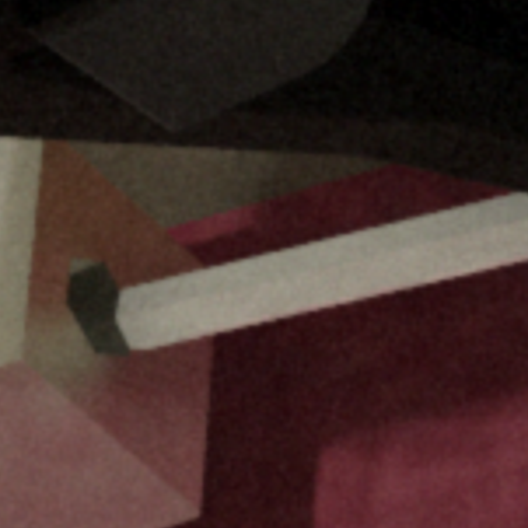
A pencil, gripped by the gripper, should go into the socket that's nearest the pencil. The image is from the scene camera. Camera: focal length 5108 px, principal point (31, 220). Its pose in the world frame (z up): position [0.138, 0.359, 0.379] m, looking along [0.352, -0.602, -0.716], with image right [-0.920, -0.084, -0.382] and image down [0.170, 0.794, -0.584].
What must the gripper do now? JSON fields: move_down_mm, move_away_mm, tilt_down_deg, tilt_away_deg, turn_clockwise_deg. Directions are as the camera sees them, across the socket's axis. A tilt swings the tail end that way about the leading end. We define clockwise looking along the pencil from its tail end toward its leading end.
{"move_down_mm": -2.1, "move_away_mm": -2.4, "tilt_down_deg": -5, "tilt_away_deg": 4, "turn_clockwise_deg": 0}
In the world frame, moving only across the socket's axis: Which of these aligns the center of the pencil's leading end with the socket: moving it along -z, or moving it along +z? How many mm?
3.1 mm +z
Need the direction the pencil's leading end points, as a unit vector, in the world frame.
[0.97, -0.12, -0.23]
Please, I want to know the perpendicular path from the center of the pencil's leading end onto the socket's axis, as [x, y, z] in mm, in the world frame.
[0.8, 0.1, 3.1]
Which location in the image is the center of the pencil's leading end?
(135, 319)
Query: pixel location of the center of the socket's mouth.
(99, 307)
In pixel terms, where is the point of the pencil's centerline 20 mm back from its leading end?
(318, 275)
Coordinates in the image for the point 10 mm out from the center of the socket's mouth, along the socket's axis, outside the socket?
(190, 274)
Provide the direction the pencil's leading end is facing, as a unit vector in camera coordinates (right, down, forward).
[-0.79, 0.20, 0.57]
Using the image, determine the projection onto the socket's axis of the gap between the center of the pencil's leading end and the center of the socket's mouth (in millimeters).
1.7
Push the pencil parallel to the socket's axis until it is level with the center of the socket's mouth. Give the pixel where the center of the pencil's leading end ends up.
(120, 324)
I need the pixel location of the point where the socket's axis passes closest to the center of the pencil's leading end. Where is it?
(114, 302)
